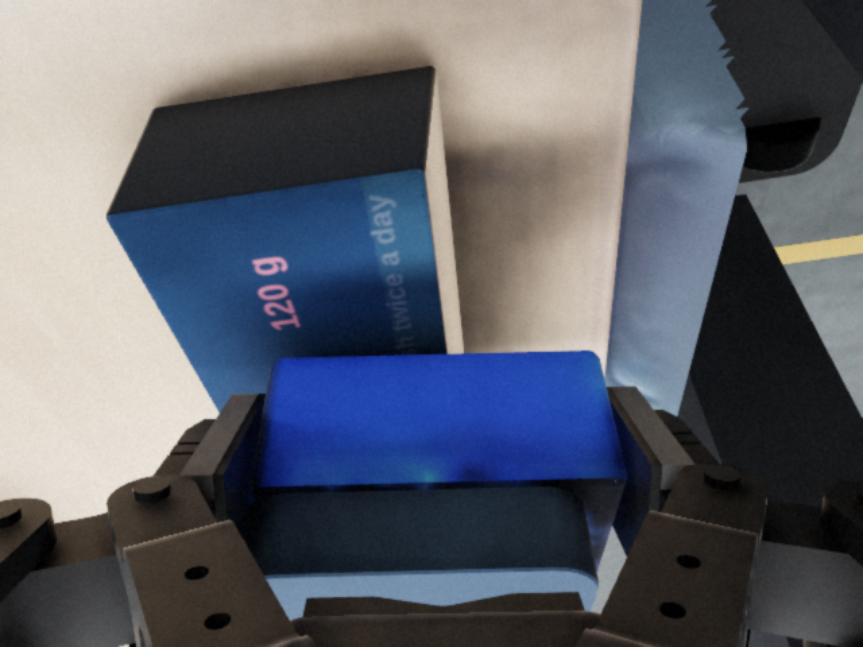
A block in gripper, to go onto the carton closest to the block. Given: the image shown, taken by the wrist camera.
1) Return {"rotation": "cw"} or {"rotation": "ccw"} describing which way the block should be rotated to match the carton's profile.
{"rotation": "ccw"}
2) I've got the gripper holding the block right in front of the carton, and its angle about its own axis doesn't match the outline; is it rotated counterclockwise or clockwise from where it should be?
It's rotated 5° clockwise from where it should be.
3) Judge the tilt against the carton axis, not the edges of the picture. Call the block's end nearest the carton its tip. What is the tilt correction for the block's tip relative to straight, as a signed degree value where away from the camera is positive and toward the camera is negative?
-5°
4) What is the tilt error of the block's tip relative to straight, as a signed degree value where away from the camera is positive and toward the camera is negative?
+5°
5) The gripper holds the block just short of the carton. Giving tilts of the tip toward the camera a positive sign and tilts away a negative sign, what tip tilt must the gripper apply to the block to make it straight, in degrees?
+5°
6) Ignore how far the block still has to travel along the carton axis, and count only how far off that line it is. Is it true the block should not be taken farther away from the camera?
No
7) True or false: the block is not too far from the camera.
True
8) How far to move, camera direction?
13.5 mm away from the camera.
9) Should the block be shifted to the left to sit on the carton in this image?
Yes
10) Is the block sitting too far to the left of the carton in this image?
No
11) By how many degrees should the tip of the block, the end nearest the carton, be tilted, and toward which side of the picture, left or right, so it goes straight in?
4° to the left
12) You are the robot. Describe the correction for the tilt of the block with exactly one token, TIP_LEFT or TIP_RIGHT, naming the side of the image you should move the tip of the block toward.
TIP_LEFT
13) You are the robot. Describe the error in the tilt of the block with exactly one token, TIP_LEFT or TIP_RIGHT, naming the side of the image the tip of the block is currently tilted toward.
TIP_RIGHT
